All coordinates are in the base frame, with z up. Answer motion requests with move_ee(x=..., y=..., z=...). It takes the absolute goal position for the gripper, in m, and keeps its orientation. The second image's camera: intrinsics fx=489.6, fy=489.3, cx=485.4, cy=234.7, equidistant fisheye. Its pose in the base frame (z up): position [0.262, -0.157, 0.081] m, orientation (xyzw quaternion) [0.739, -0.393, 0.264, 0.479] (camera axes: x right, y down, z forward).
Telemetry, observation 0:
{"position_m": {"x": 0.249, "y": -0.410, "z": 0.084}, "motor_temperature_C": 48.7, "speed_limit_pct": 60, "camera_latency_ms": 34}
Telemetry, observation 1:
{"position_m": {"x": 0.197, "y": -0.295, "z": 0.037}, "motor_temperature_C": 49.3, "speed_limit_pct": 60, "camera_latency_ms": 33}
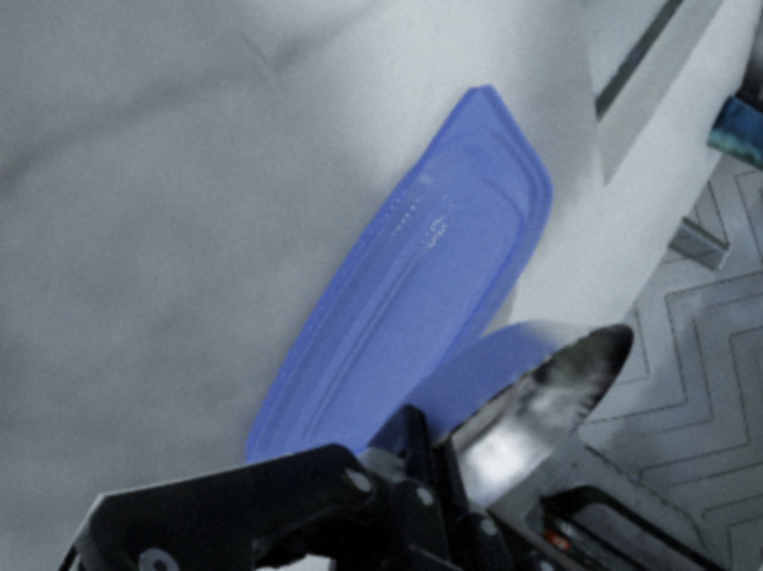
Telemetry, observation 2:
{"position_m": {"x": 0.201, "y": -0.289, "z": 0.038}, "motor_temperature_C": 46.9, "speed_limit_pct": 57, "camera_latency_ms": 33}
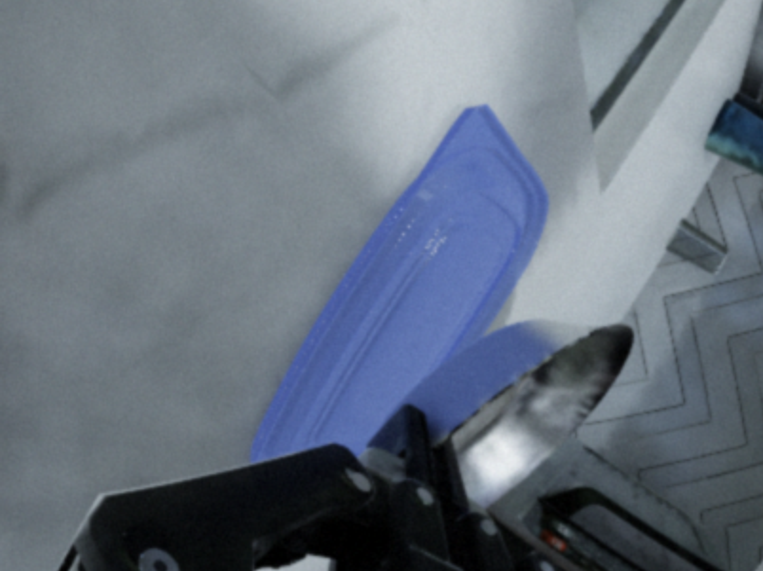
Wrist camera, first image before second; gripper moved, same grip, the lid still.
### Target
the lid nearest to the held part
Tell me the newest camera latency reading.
33 ms
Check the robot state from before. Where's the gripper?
{"x": 0.201, "y": -0.289, "z": 0.038}
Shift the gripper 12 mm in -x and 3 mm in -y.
move_ee(x=0.189, y=-0.292, z=0.038)
